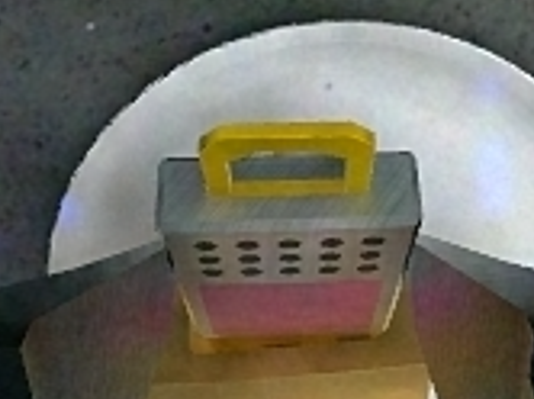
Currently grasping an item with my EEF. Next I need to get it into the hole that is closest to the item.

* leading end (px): (291,308)
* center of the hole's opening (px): (282,317)
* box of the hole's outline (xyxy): [188, 280, 381, 353]
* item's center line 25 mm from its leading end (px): (290,274)
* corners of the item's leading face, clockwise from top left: (197,283), (383,277), (387,333), (196,339)
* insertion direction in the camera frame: [0.11, 0.62, 0.77]
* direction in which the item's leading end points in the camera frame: [0.00, 0.52, 0.85]
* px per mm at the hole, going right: 3.7
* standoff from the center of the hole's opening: 4.9 mm
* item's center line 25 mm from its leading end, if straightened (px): (279,263)
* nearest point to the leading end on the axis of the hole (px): (280,309)
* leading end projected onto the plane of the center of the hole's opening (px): (293,316)
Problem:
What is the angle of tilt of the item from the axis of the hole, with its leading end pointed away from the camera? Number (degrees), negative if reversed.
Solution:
9
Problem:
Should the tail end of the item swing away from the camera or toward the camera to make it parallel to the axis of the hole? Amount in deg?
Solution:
9 degrees away
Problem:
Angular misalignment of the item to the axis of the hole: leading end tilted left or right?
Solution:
left
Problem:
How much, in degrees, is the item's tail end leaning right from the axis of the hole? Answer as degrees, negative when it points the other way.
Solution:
4
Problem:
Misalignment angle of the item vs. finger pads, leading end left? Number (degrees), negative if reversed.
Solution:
0
